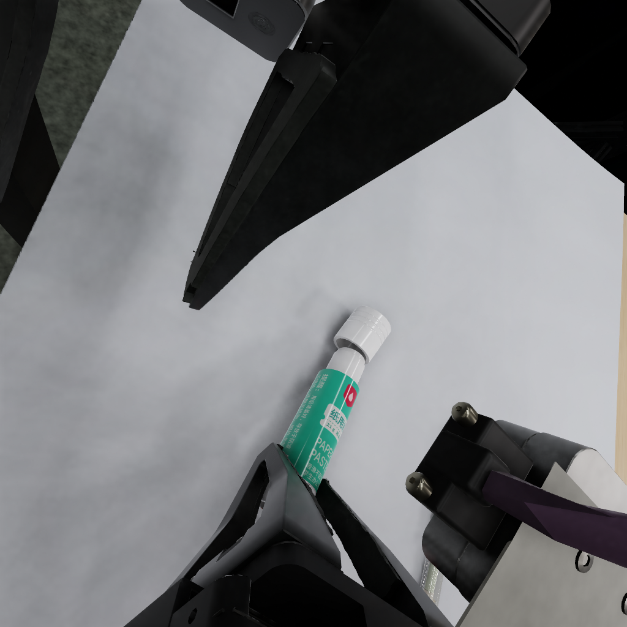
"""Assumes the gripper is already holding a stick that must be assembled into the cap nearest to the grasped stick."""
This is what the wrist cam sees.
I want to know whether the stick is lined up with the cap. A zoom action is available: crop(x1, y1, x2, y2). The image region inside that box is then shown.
crop(270, 330, 450, 510)
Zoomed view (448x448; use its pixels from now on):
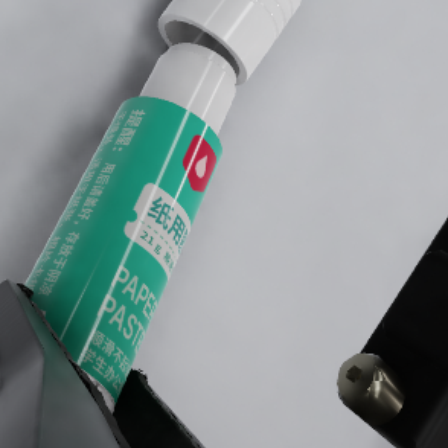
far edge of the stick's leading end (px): x=189, y=85

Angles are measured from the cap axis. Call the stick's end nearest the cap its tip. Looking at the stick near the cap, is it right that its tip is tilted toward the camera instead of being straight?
No

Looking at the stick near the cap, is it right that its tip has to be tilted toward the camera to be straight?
Yes
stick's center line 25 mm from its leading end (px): x=159, y=154
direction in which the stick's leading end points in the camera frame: [0.42, -0.67, 0.61]

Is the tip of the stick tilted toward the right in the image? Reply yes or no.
no

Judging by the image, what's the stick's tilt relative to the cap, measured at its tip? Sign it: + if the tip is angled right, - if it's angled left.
-8°
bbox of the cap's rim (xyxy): [164, 20, 239, 80]
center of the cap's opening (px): x=201, y=50
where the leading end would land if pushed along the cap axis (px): x=208, y=57
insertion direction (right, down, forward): [0.58, -0.71, 0.40]
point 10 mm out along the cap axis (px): x=177, y=83
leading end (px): x=200, y=68
